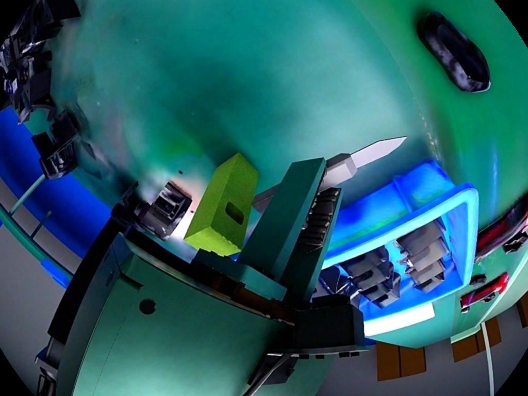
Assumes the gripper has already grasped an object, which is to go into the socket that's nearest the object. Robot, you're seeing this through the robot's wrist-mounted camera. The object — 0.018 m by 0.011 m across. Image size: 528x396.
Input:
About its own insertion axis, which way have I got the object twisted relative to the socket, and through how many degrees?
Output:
Counterclockwise, through 10 degrees.
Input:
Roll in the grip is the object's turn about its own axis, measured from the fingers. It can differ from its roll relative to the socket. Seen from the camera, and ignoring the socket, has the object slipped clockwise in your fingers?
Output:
No
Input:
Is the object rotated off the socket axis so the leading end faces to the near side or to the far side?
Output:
Near side
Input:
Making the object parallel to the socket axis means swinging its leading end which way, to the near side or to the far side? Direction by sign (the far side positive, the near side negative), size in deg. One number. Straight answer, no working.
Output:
3
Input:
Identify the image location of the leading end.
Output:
(257, 207)
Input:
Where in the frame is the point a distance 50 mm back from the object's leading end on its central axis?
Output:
(318, 178)
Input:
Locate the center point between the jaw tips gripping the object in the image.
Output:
(318, 178)
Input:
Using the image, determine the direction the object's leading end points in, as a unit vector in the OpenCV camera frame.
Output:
[-0.81, 0.39, 0.44]
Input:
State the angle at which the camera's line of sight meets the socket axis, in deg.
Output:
52°
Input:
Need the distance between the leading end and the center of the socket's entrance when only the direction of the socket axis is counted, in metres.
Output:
0.0220 m
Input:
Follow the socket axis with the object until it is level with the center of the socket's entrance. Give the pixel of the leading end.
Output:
(236, 217)
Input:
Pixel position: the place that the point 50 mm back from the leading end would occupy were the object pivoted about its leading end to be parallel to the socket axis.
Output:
(316, 178)
